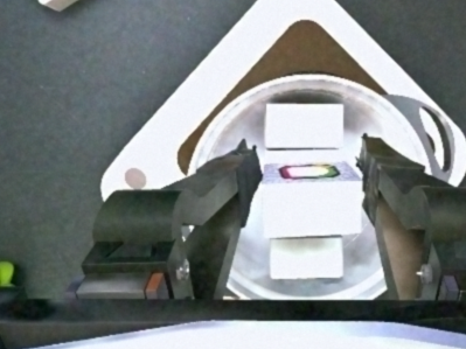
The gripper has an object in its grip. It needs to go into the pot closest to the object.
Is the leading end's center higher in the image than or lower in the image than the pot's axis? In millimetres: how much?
Higher, 8.1 mm

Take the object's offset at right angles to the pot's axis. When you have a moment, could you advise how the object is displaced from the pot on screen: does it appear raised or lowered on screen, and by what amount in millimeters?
Raised, 8.1 mm

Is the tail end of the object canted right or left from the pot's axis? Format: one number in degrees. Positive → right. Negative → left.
1

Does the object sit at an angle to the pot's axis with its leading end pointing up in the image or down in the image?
Up

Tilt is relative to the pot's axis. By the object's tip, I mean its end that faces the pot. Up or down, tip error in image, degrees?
Up 5°
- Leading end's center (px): (306, 185)
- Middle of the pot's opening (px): (311, 200)
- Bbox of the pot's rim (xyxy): [190, 79, 428, 313]
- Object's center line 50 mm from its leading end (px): (318, 221)
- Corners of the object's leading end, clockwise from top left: (264, 163), (346, 160), (346, 205), (266, 209)
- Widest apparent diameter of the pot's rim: 239 px
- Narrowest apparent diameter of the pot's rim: 233 px
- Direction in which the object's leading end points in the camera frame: [-0.09, -0.24, 0.97]
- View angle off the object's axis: 15°

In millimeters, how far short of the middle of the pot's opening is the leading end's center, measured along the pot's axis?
Hard to tell from nearly end-on: roughly 0 to 15 mm. A look from the side would help.
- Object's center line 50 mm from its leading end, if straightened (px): (315, 209)
